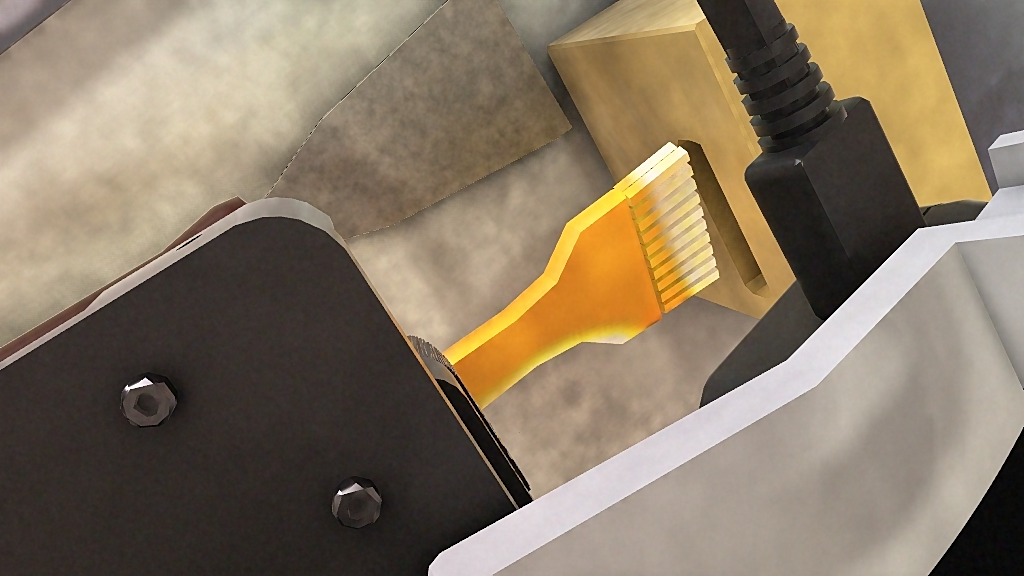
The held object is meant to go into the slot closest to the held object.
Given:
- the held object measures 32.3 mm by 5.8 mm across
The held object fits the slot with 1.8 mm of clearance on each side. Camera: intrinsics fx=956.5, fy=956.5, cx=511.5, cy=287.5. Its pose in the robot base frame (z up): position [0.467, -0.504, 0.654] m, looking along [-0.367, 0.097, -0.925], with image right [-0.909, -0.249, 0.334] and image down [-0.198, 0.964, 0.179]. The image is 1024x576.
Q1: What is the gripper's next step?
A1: Swing the held object's back end 4° away from the camera, pivoting on its leading end. Twist it 20° counterclockwise, as seen from its back end. Move the held object 5 mm down in the image. Then slide it straight in.

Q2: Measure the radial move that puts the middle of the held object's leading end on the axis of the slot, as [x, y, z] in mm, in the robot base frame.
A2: [-3.0, 2.9, 2.2]

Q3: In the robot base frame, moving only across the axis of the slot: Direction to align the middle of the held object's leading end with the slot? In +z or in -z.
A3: +z

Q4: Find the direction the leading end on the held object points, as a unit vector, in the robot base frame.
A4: [-0.70, -0.72, -0.07]

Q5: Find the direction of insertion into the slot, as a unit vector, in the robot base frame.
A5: [-0.70, -0.72, 0.00]

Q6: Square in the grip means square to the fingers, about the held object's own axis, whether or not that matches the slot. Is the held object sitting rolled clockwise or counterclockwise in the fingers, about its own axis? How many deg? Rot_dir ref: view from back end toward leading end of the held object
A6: 23° clockwise

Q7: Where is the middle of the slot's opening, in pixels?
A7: (724, 220)

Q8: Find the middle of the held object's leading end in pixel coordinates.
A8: (694, 212)

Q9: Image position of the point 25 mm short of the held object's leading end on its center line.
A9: (595, 285)

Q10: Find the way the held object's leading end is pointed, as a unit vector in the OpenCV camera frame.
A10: [0.79, -0.56, 0.25]

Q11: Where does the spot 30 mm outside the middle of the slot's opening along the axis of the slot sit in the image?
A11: (600, 307)

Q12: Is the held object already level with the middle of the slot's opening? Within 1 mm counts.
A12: no

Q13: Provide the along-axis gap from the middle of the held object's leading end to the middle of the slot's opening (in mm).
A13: 4

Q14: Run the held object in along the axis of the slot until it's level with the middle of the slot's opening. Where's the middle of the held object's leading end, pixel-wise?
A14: (709, 201)

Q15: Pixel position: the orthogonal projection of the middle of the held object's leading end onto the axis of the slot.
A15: (709, 231)
